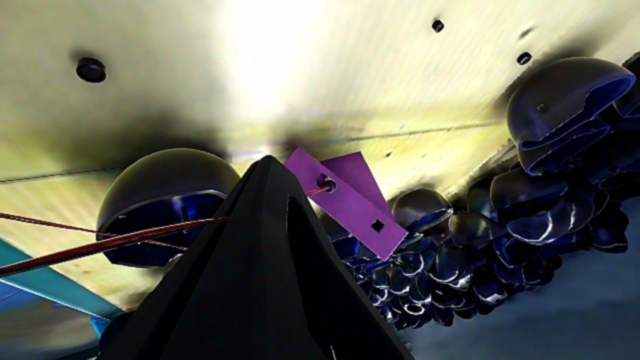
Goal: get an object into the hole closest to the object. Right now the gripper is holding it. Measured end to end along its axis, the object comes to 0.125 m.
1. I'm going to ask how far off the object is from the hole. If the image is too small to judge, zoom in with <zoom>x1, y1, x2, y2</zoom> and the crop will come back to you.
<zoom>290, 120, 390, 220</zoom>
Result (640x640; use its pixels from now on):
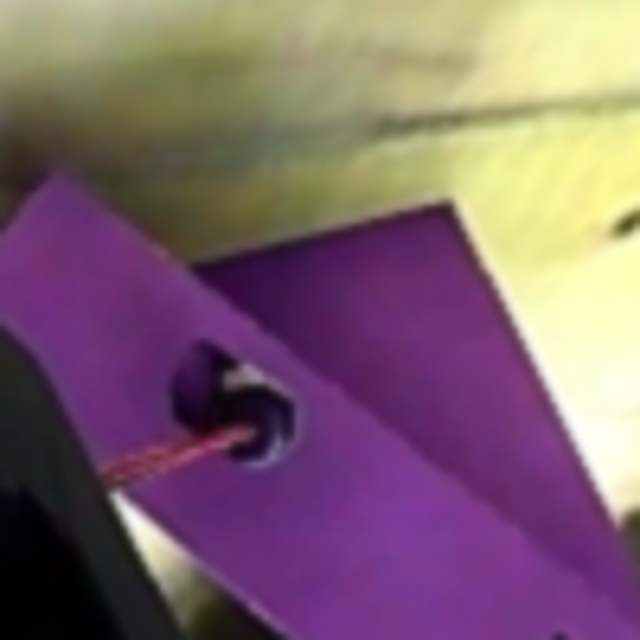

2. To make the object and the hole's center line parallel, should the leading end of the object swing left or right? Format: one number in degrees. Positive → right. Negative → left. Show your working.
Leading end at x=263, y=416
30 mm back along its center line: x=139, y=451
If it were straight, that would be at x=182, y=327
The difference has a component of 47.0 px left
At about 16.46 px/mm, that's 47.0 / 16.46 = 2.9 mm
Its rear end leans asin(2.9 / 30) = 6° that way, so its leading end points right
=> -6

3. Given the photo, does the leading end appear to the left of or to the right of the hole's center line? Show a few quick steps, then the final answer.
Leading end at x=263, y=416, hole at x=208, y=392
Gap along the axis ≈ 3.7 mm
Pushed straight in, it lands at x=271, y=425
Its miss has a component of 62.9 px right
Scale that way ≈ 12.77 px/mm
Offset = 62.9 / 12.77 = 4.9 mm
=> right

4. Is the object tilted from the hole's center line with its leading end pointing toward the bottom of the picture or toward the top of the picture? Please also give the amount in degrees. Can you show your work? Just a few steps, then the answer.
Leading end at x=263, y=416
30 mm back along its center line: x=139, y=451
If it were straight, that would be at x=182, y=327
The difference has a component of 118.2 px toward the bottom of the picture
At about 16.51 px/mm, that's 118.2 / 16.51 = 7.2 mm
Its rear end leans asin(7.2 / 30) = 14° that way, so its leading end points toward the top of the picture
=> up, 14°

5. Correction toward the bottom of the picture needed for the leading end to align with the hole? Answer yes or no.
no
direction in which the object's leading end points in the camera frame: [0.28, -0.05, 0.96]
